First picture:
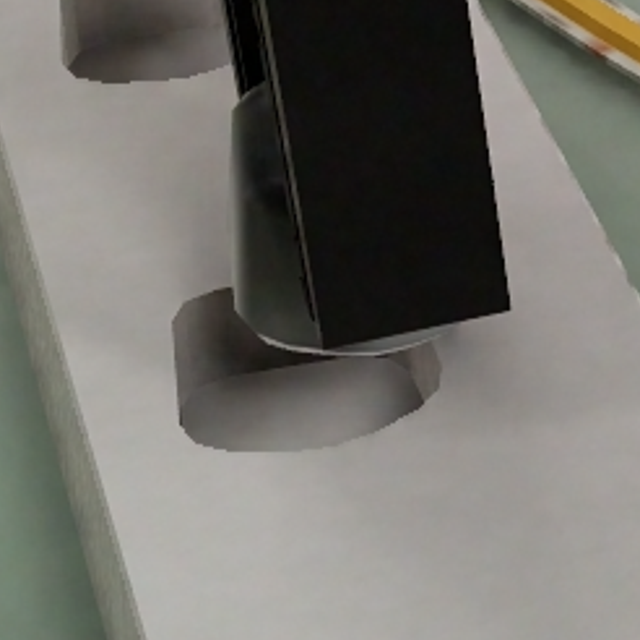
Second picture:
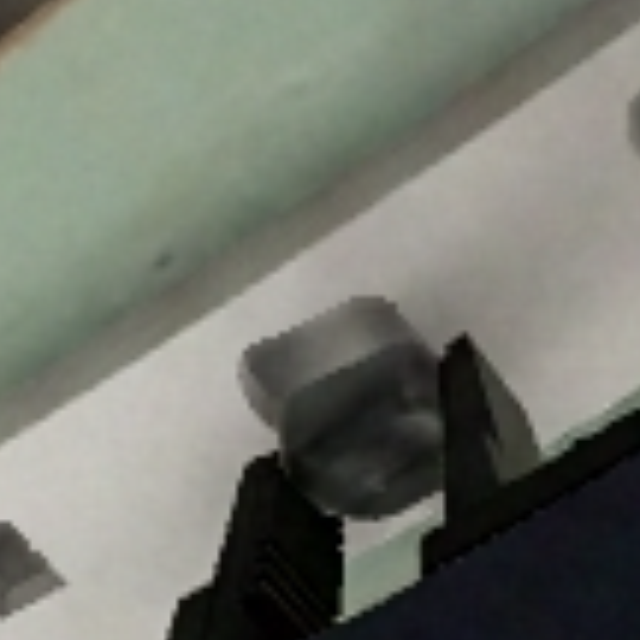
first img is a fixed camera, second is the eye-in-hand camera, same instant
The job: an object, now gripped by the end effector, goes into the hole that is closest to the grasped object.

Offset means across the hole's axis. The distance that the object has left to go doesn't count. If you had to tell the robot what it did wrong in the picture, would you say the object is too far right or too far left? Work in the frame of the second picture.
I'd say it's too far right.

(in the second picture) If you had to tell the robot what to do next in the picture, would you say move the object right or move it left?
I'd say move it left.

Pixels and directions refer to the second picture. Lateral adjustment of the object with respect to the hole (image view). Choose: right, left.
Left

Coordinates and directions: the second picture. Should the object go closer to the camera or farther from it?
Closer

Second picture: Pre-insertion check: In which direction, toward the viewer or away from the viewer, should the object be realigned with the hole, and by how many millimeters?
Toward the viewer, 2.5 mm

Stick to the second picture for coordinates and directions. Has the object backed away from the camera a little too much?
Yes

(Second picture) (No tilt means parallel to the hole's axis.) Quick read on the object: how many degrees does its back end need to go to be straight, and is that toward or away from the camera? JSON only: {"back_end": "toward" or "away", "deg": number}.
{"back_end": "toward", "deg": 6.5}

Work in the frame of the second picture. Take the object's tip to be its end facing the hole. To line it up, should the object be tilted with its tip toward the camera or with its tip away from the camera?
Tilt it 6.5° with its tip away from the camera.

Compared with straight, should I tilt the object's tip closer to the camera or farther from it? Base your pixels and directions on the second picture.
Farther from the camera.

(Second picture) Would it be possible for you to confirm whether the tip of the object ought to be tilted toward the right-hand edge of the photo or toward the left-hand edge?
It ought to be tilted toward the right-hand edge.

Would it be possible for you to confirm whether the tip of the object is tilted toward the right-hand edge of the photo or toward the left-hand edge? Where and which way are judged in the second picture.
It is tilted toward the left-hand edge.
